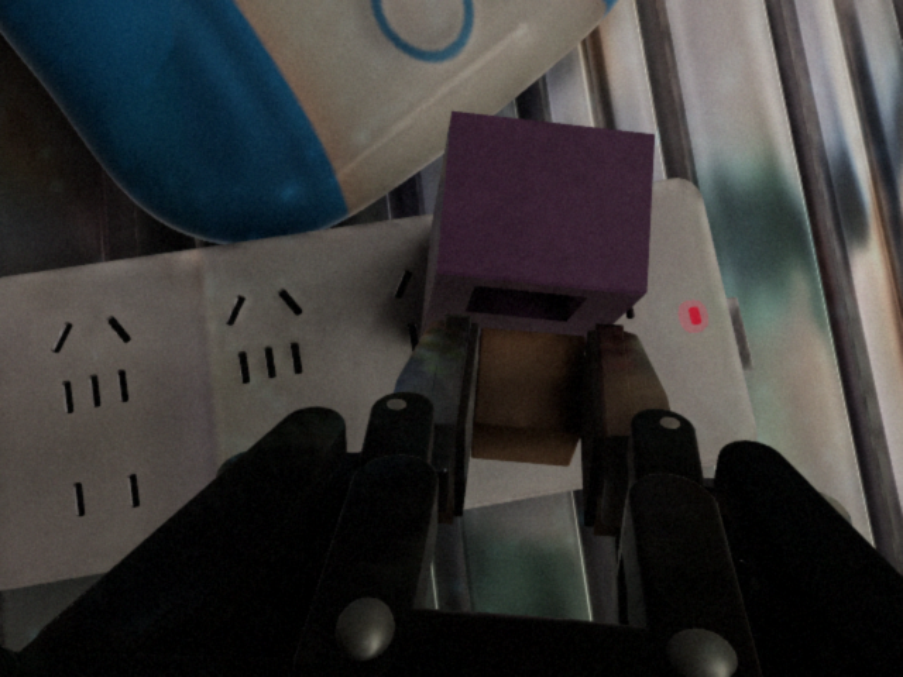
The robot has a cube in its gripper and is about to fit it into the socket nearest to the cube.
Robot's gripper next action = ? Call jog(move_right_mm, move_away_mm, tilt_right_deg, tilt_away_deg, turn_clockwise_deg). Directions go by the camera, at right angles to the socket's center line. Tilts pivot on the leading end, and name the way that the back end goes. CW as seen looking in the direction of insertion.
jog(-1.8, -3.6, -1, 13, 5)

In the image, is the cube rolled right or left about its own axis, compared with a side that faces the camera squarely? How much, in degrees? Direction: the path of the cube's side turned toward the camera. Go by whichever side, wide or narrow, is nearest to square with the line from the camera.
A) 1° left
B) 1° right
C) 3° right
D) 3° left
C

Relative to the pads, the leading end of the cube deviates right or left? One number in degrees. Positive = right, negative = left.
0

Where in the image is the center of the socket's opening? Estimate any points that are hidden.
(523, 304)

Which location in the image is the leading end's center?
(529, 352)

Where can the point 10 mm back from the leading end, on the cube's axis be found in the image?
(526, 399)

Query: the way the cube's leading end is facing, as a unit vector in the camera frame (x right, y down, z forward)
[0.09, -0.90, 0.43]

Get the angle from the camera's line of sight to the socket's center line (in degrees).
76

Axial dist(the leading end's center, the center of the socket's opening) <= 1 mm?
no

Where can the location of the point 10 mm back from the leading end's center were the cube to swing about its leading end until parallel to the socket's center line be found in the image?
(525, 402)

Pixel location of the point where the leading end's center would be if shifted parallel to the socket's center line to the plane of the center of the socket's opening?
(532, 309)

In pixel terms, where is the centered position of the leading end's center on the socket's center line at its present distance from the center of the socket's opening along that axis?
(520, 348)
